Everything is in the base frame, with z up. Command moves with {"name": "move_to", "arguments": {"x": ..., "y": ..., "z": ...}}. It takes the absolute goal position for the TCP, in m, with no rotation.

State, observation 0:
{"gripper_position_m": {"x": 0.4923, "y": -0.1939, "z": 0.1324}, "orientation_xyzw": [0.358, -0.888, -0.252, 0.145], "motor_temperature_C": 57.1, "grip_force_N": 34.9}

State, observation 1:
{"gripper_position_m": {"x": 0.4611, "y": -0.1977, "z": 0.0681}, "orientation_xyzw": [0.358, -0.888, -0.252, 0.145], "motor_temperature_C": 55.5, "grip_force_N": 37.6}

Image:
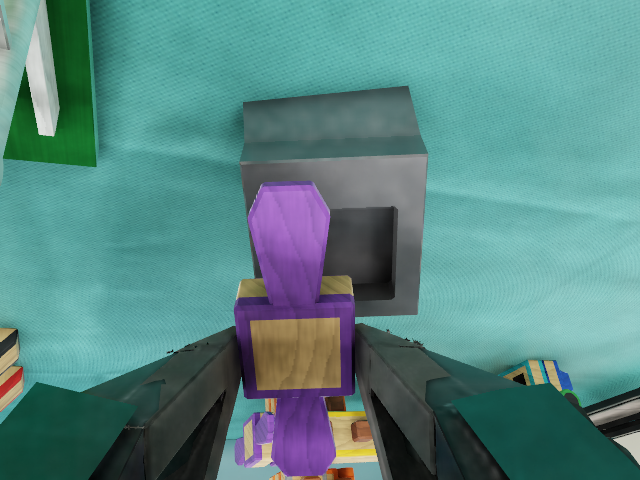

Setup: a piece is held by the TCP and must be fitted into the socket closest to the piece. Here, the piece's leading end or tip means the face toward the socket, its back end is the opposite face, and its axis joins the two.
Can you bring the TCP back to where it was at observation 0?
{"name": "move_to", "arguments": {"x": 0.4923, "y": -0.1939, "z": 0.1324}}
